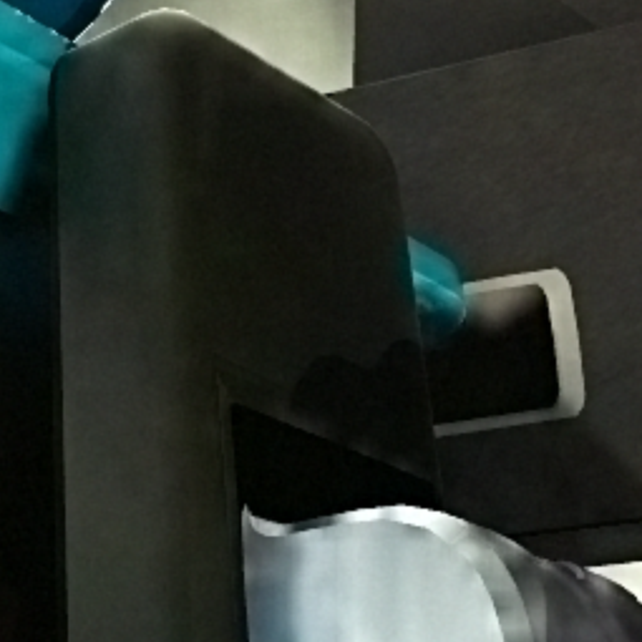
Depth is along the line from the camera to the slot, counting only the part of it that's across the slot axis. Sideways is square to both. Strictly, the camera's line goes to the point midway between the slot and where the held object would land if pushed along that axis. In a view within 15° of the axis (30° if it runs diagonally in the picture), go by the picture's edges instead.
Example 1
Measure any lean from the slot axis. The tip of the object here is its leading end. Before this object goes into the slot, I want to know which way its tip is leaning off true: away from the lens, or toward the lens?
Toward the lens

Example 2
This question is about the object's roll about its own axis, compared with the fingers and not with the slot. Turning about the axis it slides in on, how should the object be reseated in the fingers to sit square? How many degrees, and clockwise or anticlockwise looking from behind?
2 degrees clockwise

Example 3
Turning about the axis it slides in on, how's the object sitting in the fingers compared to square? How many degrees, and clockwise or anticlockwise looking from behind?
2 degrees anticlockwise

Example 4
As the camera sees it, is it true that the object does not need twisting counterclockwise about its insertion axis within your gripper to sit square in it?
Yes

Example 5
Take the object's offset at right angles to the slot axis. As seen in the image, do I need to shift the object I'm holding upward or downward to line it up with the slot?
downward

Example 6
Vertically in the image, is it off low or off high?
High

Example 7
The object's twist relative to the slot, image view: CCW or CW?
CCW
